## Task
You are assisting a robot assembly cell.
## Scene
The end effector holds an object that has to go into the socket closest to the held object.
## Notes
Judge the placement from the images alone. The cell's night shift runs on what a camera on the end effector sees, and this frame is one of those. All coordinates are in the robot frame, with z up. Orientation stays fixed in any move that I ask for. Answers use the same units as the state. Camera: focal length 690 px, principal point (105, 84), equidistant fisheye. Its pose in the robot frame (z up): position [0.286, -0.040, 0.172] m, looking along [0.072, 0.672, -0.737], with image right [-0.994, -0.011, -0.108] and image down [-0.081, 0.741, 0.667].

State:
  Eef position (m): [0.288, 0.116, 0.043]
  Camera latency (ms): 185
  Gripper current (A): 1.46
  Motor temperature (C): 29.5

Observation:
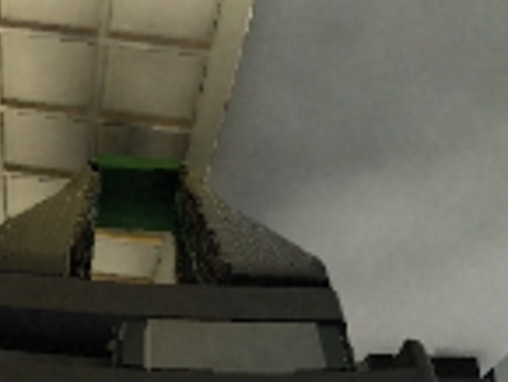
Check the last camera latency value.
185 ms
